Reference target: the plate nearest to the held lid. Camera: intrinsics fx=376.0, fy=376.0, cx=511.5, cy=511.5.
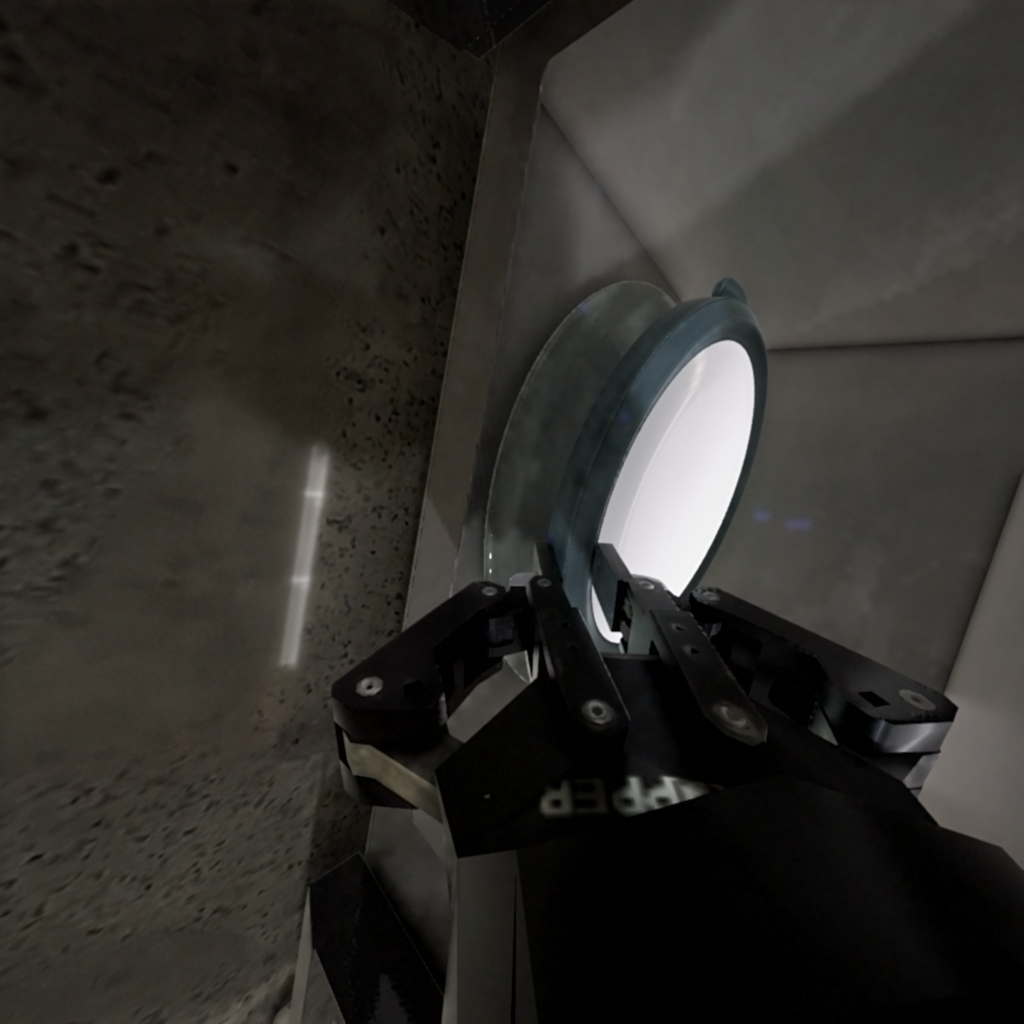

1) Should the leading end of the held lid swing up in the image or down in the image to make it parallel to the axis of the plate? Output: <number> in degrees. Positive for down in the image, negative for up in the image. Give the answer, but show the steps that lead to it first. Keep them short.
Leading end at (666, 492)
10 mm back along its center line: (681, 497)
If it were straight, that would be at (682, 495)
The difference has a component of 2.0 px down in the image
At about 1.66 px/mm, that's 2.0 / 1.66 = 1.2 mm
Its tail end leans asin(1.2 / 10) = 7° that way, so its leading end points up in the image
So: 7
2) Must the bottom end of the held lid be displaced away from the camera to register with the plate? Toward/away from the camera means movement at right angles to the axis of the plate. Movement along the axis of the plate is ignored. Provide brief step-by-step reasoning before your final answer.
Leading end at (666, 492), plate at (628, 502)
Gap along the axis ≈ 26.9 mm
Pushed straight in, it lands at (626, 484)
Its miss has a component of 6.0 px toward the camera
Scale that way ≈ 0.64 px/mm
Offset = 6.0 / 0.64 = 9.4 mm
So: yes
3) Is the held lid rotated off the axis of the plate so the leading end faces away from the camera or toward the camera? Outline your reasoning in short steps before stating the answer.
If it were straight, the held lid would be seen about 70° from end-on
It's seen about 69° from end-on
Its tail end leans 70 - 69 = 1° toward the camera, so its leading end points away from the camera
So: away
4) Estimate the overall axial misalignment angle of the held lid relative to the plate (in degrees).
7 degrees
